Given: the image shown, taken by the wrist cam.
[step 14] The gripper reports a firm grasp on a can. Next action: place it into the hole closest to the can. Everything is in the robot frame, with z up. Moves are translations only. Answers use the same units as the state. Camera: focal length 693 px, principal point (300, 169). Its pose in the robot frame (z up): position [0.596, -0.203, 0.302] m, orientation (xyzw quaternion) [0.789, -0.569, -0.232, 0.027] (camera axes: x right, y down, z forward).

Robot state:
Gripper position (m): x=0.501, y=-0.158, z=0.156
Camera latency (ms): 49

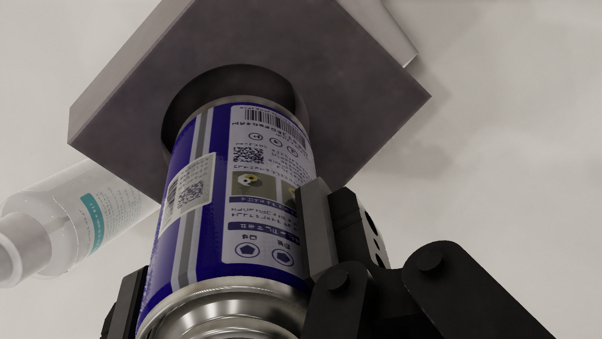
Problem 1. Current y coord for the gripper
-0.158

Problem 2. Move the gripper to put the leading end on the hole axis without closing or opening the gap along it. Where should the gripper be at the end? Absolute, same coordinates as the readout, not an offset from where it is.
x=0.505, y=-0.157, z=0.157
